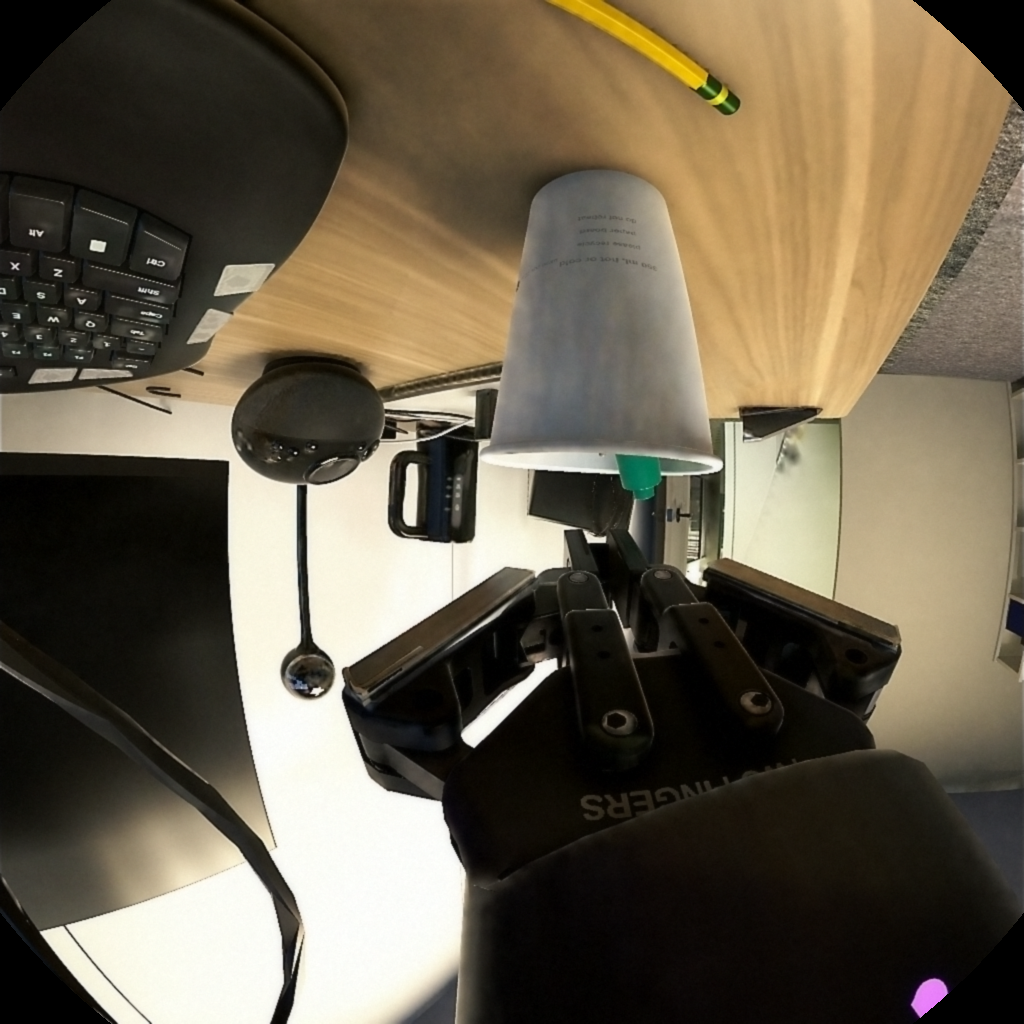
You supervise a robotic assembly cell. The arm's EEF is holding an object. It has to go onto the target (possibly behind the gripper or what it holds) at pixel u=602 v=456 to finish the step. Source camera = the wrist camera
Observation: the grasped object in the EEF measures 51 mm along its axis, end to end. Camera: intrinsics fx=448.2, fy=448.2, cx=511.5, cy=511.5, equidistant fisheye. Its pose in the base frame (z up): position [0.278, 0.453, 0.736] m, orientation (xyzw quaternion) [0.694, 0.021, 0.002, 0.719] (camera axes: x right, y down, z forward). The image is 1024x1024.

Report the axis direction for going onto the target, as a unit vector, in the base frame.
[0.00, 0.00, -1.00]

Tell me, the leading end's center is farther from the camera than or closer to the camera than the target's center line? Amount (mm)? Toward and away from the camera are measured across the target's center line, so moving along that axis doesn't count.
Hard to tell from this view: somewhere between 14 mm closer and 3 mm farther. I'd look again from closer, or from another side.

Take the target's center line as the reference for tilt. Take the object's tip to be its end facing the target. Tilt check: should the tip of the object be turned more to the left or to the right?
right

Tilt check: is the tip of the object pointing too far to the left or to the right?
left

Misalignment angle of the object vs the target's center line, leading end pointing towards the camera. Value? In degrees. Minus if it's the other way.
-4

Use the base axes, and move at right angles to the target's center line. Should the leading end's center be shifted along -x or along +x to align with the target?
+x

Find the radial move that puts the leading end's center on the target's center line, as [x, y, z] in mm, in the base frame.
[2.4, -1.2, 0.0]

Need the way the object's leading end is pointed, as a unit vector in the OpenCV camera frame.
[-0.02, -1.00, 0.04]

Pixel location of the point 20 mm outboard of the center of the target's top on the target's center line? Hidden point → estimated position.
(601, 510)

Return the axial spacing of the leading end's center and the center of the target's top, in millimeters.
32

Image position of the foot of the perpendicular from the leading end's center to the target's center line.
(599, 543)

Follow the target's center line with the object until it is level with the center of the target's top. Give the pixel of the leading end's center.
(596, 456)
